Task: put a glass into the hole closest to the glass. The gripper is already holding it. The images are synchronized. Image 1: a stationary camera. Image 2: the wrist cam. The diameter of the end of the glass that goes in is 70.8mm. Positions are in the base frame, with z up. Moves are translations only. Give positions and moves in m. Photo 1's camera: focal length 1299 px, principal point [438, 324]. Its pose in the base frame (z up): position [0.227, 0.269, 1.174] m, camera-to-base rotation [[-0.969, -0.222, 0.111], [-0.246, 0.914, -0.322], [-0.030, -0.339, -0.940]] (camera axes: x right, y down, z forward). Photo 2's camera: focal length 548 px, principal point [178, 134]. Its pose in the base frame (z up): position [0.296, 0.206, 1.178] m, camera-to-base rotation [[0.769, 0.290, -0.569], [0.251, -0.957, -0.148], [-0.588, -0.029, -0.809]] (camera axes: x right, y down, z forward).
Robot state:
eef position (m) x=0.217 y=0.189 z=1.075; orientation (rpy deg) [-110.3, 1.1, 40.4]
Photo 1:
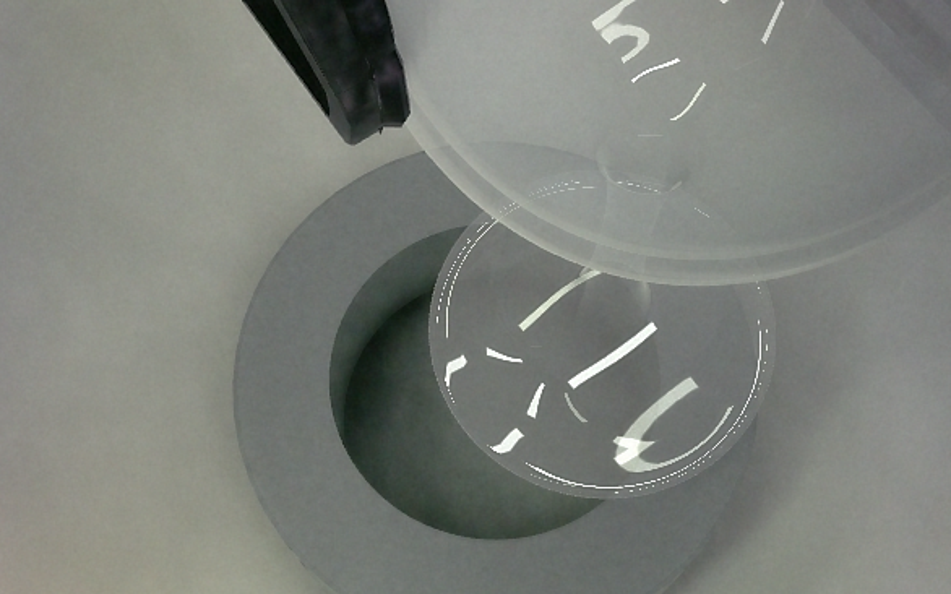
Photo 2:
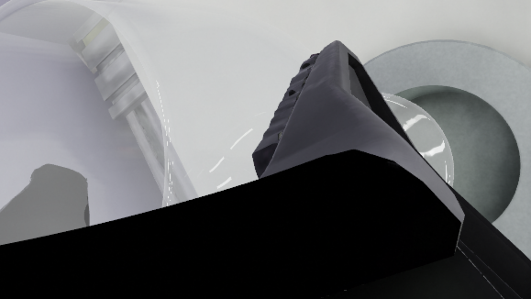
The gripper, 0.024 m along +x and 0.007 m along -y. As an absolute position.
x=0.241 y=0.182 z=1.075

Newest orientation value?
[-110.3, 1.1, 40.4]
